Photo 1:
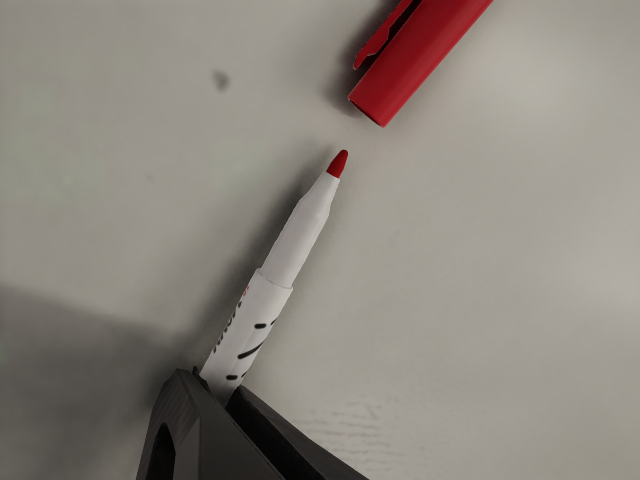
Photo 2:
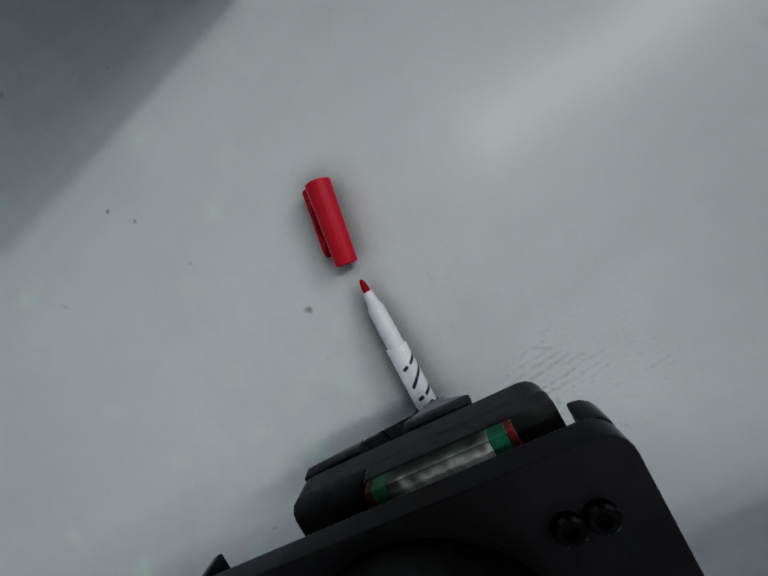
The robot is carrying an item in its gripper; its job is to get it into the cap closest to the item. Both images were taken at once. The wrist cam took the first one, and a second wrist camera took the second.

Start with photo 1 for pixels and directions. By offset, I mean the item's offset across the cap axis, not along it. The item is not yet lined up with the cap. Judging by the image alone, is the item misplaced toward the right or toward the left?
Toward the right

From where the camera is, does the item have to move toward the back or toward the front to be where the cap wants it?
front

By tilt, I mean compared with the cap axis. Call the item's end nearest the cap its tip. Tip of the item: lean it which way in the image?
Right
